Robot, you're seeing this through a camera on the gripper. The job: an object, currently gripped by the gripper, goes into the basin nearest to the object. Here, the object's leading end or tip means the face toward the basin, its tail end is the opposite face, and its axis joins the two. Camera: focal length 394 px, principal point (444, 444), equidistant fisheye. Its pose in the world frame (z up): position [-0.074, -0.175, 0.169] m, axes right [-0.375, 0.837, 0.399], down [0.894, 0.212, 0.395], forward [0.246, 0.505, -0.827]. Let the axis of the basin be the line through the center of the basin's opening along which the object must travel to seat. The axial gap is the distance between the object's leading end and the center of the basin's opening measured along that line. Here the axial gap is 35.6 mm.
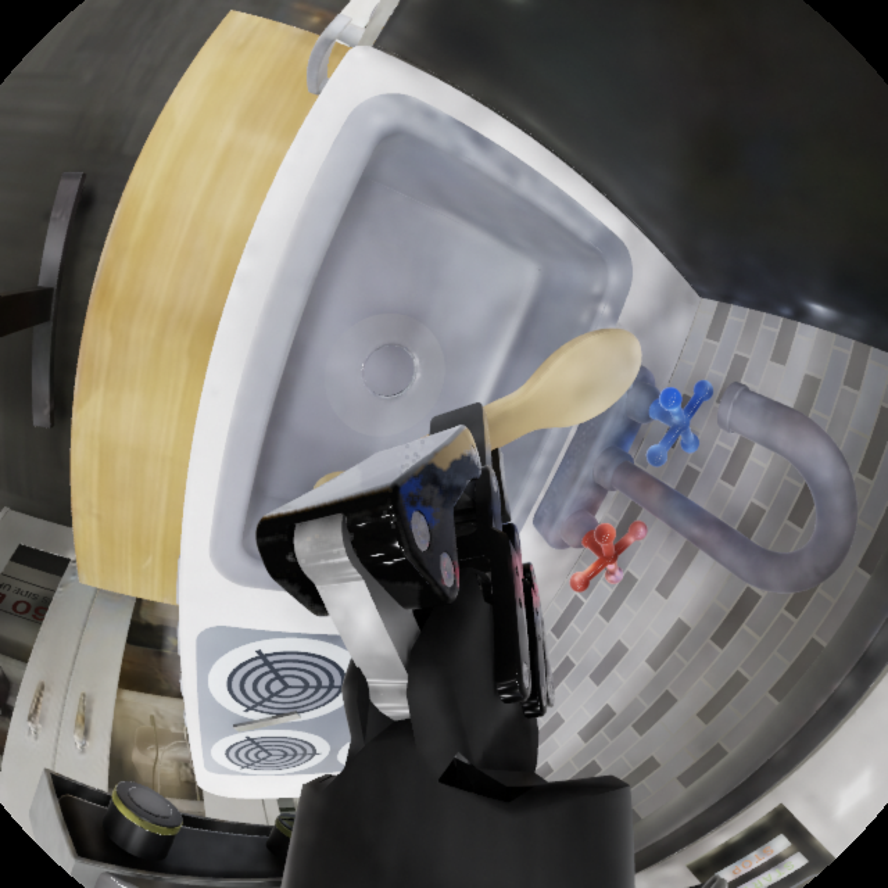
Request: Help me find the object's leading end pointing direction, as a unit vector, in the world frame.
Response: [-0.23, 0.09, -0.97]
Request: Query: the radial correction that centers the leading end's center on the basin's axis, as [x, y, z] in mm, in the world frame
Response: [1.3, -1.9, 0.0]
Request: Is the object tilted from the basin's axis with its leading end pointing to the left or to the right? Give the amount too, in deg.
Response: Right, 10°
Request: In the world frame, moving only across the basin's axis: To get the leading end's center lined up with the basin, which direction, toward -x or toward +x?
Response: +x
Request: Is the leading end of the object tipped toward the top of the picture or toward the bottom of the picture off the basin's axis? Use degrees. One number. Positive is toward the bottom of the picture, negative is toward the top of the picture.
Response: -10
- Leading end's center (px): (480, 425)
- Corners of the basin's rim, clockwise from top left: (386, 113), (622, 266), (475, 585), (234, 565)
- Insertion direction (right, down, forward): [-0.40, -0.39, 0.83]
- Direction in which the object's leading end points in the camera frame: [-0.23, -0.57, 0.79]
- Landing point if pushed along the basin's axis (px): (445, 399)
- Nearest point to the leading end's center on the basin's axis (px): (475, 427)
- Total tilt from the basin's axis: 14°
